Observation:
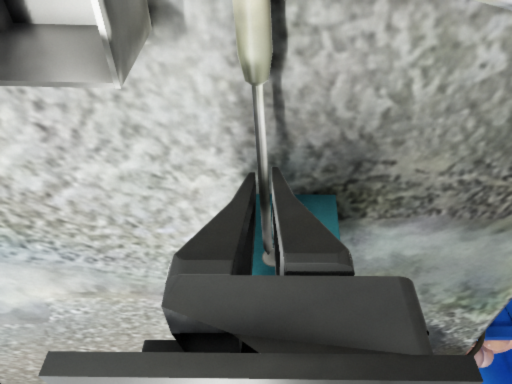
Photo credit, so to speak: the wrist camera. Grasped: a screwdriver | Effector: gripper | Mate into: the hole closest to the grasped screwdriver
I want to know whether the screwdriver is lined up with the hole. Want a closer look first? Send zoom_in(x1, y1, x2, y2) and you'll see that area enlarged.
zoom_in(210, 180, 310, 280)
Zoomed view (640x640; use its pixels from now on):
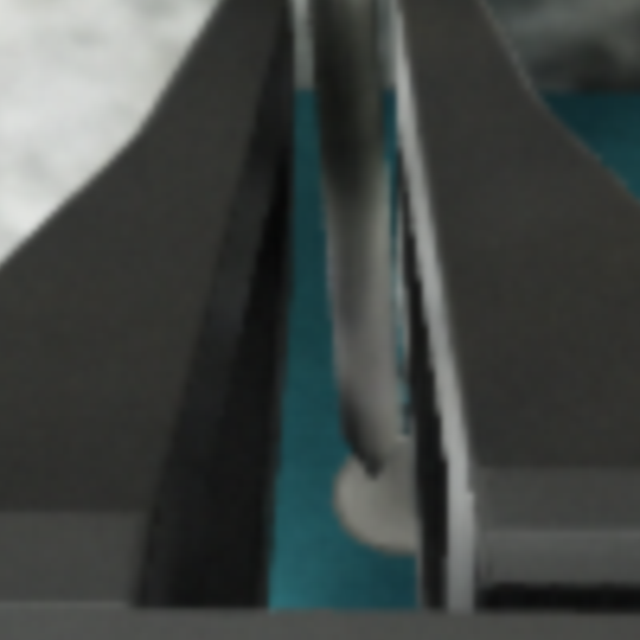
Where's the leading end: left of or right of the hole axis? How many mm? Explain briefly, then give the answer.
Leading end at [374, 476], hole at [404, 493]
Gap along the axis ≈ 2.1 mm
Pushed straight in, it lands at [376, 490]
Its miss has a component of 28.0 px left
Scale that way ≈ 12.0 px/mm
Offset = 28.0 / 12.0 = 2.3 mm
Answer: Left, 2.3 mm
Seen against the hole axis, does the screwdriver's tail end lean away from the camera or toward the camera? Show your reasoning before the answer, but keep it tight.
If it were straight, the screwdriver would be seen about 36° from end-on
It's seen about 51° from end-on
Its tail end leans 51 - 36 = 15° away from the camera, so its leading end points toward the camera
Answer: Away
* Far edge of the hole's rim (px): [400, 441]
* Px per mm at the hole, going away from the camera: 10.0
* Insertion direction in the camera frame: [0.07, 0.71, 0.70]
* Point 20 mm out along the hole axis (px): [395, 342]
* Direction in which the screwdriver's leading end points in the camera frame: [0.07, 0.87, 0.50]
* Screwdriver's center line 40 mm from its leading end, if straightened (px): [350, 144]
